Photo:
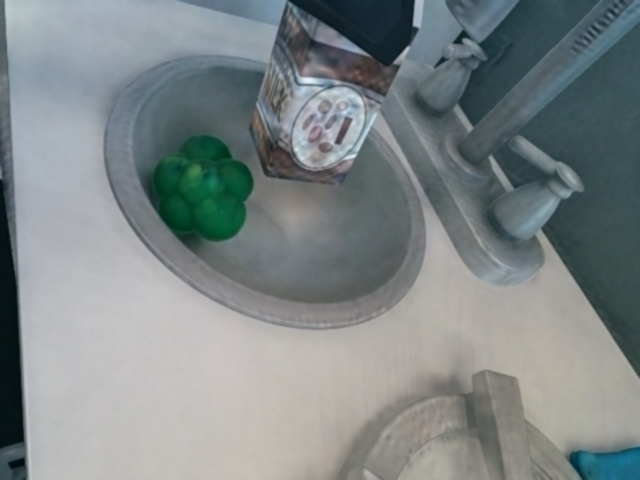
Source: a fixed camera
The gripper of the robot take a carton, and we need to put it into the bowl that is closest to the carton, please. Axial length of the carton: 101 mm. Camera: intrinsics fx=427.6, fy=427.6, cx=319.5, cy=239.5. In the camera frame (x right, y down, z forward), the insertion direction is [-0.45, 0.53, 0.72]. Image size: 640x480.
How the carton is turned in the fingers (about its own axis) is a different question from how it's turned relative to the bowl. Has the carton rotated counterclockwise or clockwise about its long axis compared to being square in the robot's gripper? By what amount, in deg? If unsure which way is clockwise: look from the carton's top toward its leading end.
3° counterclockwise
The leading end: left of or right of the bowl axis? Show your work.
Leading end at (294, 156), bowl at (291, 168)
Gap along the axis ≈ 6.7 mm
Pushed straight in, it lands at (289, 165)
Its miss has a component of 3.3 px left
Scale that way ≈ 2.12 px/mm
Offset = 3.3 / 2.12 = 1.6 mm
=> Left
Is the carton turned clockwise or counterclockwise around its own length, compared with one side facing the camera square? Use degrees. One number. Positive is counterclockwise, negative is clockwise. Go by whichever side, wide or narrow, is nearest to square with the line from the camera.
+26
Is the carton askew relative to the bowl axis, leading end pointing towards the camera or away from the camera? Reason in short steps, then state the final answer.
If it were straight, the carton would be seen about 51° from end-on
It's seen about 61° from end-on
Its top leans 61 - 51 = 10° away from the camera, so its leading end points towards the camera
=> Towards
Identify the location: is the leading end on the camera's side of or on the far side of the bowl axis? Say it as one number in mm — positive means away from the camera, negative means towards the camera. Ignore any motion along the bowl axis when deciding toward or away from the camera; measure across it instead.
+0.9
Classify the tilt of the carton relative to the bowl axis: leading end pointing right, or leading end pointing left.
Right
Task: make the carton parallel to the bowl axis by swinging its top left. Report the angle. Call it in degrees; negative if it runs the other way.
-9
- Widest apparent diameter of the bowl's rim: 304 px
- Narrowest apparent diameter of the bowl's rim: 202 px
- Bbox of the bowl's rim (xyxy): [134, 66, 411, 301]
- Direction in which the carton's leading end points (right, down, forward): [-0.36, 0.70, 0.62]
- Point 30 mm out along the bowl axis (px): (319, 122)
